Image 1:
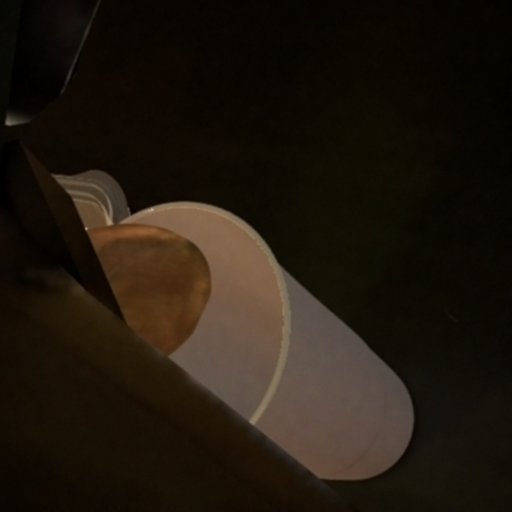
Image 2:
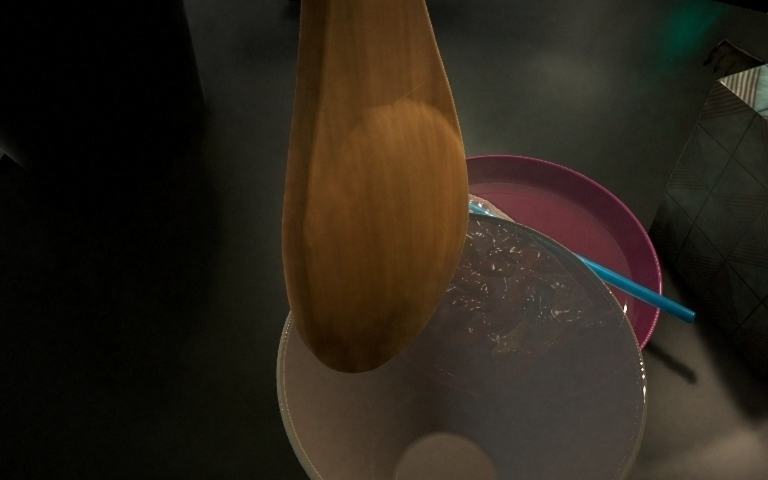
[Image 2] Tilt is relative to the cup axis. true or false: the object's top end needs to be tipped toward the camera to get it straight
true

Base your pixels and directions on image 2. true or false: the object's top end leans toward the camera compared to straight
false

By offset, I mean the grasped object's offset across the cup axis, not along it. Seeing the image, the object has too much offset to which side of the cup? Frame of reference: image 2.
The left
